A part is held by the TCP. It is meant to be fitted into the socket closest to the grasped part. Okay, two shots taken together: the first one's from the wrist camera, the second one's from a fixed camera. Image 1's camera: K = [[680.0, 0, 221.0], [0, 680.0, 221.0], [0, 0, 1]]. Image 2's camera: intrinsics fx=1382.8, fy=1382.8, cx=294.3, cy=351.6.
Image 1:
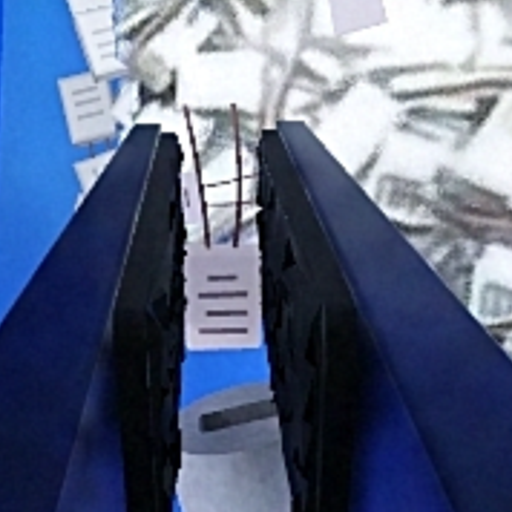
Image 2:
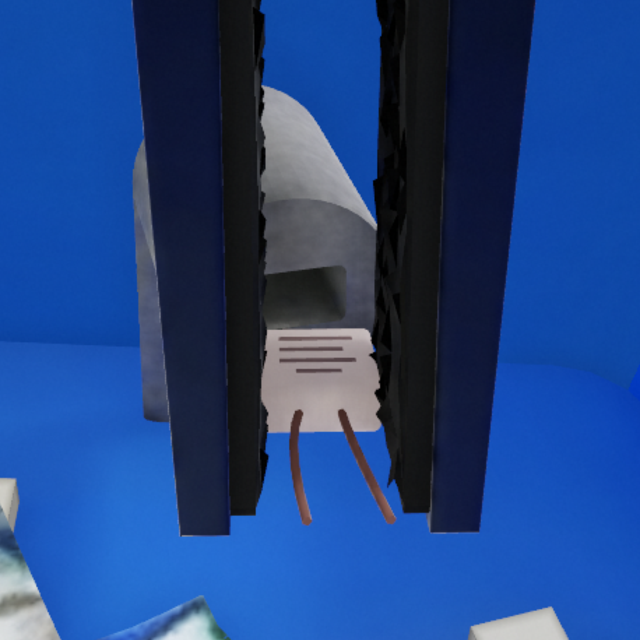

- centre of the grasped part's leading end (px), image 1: (223, 342)
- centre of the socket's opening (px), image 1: (241, 414)
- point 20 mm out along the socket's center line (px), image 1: (210, 285)
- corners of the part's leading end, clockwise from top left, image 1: (186, 335), (259, 333), (261, 349), (186, 351)
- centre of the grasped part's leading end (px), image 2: (314, 349)
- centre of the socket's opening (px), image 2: (286, 300)
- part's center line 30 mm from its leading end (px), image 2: (328, 490)
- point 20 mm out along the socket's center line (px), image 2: (335, 413)
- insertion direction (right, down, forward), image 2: [-0.23, -0.55, 0.80]
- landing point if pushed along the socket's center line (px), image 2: (285, 286)
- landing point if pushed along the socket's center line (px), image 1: (242, 419)
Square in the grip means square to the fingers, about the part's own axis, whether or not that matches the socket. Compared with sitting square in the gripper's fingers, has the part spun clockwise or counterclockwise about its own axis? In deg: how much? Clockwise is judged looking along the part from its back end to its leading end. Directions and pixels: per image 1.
0 deg
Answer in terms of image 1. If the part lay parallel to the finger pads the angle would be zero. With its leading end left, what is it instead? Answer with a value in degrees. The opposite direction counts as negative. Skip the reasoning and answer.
0
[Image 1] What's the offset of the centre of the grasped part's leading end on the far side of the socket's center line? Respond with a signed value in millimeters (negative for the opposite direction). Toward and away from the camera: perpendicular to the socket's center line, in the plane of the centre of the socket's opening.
-1.7
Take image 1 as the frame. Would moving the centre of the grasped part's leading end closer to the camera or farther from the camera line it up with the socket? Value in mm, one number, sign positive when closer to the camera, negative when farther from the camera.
-1.7
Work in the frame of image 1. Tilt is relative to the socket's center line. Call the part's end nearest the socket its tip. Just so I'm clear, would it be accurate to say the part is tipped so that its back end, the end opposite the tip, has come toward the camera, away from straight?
Yes
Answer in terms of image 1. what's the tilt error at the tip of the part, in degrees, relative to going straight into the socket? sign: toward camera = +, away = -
-14°
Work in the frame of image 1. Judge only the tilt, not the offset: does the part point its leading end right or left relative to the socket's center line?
left
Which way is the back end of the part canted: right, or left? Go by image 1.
It's canted right.
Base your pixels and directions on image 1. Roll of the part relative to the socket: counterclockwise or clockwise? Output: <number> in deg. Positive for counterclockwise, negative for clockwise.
-2
